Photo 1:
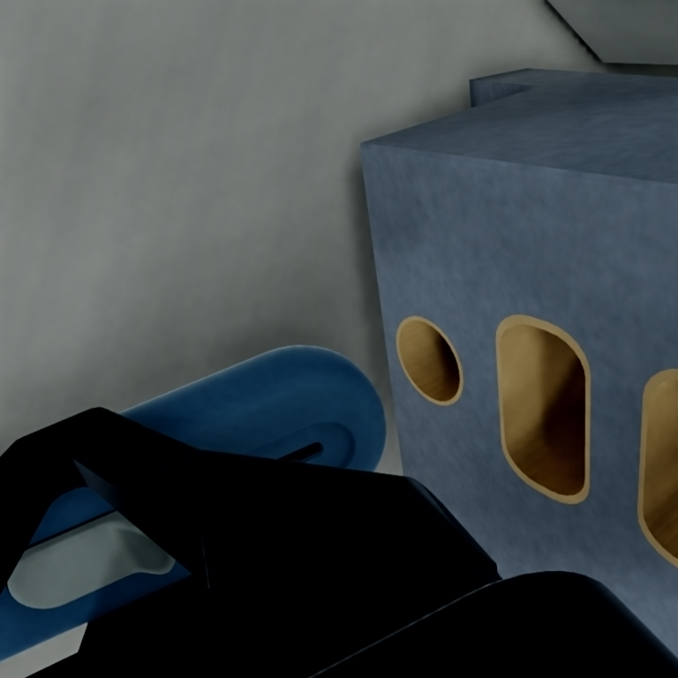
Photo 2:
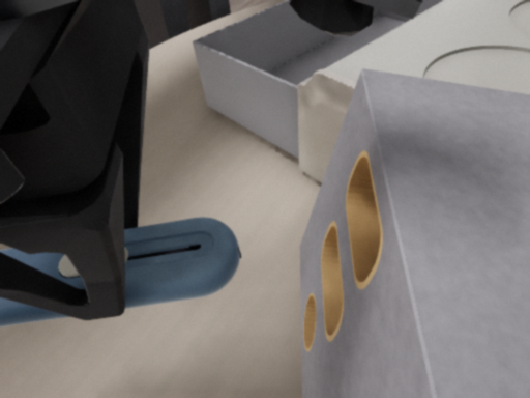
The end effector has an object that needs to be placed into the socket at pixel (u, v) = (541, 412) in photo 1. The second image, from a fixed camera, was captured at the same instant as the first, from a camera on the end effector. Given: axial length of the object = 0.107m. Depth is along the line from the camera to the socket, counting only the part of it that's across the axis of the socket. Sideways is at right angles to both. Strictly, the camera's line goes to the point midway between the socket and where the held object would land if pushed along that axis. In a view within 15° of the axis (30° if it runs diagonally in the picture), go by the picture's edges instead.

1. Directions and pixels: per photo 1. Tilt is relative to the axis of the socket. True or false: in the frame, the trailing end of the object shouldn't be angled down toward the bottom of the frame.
False
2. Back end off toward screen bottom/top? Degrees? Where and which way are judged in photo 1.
Toward screen top, 6°
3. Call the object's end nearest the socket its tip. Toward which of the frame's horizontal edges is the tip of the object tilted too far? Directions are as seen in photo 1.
Toward the bottom edge
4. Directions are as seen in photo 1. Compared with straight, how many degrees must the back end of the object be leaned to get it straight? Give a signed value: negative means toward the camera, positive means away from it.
-18°
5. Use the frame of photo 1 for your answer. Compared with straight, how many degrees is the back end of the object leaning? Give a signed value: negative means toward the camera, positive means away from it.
+18°
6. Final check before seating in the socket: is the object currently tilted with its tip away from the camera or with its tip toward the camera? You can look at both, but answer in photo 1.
It is tilted with its tip 18° toward the camera.
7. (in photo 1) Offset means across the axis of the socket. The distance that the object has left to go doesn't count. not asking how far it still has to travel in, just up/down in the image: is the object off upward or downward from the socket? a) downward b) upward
b
